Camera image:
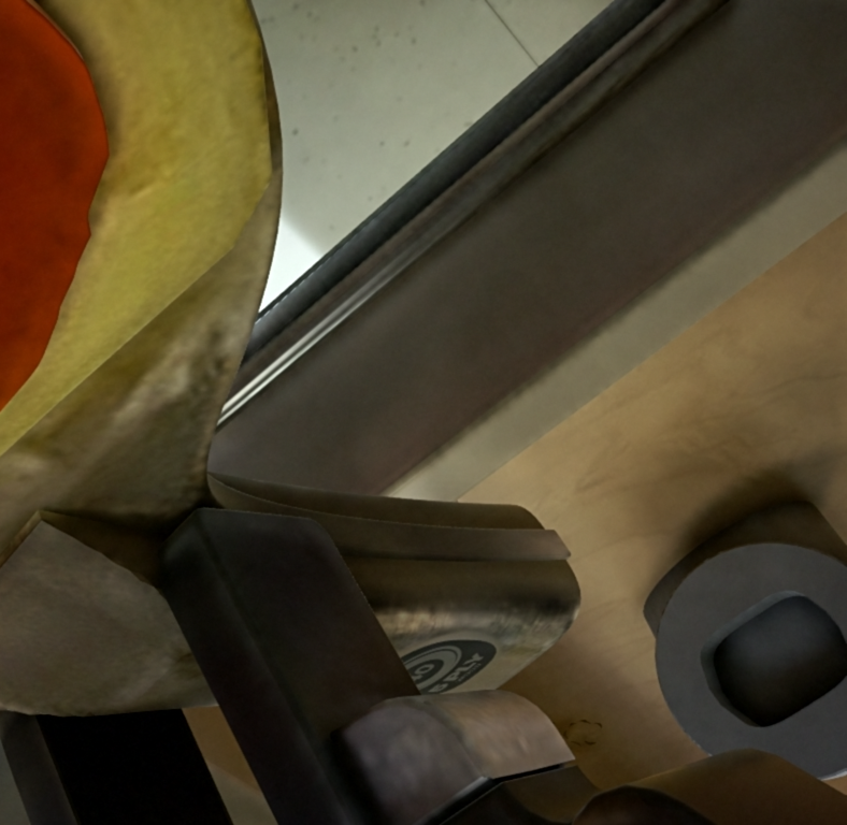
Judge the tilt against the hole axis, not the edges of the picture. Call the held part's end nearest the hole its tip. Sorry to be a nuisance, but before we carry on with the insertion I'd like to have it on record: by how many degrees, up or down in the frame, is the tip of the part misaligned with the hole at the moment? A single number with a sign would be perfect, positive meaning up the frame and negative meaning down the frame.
+3°

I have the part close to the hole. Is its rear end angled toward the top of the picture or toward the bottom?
Bottom

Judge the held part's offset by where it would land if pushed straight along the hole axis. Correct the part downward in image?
Yes

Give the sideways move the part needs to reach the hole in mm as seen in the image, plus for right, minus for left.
+11 mm

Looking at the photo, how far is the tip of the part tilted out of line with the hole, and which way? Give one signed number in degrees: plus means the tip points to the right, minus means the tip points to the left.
4°

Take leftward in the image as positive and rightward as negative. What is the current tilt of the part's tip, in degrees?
-4°

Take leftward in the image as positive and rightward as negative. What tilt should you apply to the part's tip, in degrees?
4°
